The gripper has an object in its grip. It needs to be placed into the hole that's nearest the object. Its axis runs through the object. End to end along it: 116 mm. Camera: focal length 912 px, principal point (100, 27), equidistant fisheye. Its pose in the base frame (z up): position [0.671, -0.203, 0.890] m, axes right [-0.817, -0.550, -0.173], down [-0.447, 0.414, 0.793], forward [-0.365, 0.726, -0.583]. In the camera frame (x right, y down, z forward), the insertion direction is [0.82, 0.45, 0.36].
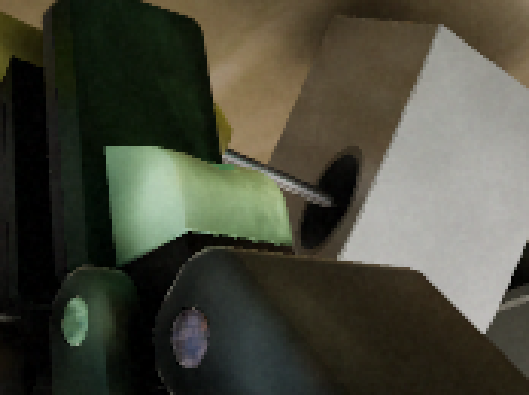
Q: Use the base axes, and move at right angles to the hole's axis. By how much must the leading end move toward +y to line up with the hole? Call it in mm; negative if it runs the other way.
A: +2.2

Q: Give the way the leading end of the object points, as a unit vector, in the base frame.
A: [-1.00, 0.01, -0.06]

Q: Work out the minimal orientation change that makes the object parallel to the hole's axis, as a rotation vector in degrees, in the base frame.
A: [0, 3, 1]

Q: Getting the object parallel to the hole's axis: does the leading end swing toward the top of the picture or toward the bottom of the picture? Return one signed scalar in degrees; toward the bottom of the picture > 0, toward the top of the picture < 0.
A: +2

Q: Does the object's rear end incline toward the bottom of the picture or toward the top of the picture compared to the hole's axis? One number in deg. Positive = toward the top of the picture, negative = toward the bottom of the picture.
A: -2

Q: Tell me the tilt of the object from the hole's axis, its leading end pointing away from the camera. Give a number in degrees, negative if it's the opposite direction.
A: +3

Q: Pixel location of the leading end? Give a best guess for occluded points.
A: (337, 204)

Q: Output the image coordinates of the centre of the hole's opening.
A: (328, 201)

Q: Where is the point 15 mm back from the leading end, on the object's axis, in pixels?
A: (275, 177)

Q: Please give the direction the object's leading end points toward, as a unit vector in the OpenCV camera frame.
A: [0.82, 0.41, 0.41]

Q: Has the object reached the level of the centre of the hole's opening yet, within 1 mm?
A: Yes

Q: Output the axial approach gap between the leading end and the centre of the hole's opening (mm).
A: 0.1 mm

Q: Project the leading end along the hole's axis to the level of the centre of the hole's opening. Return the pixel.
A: (337, 204)

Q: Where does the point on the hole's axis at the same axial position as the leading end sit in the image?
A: (328, 201)
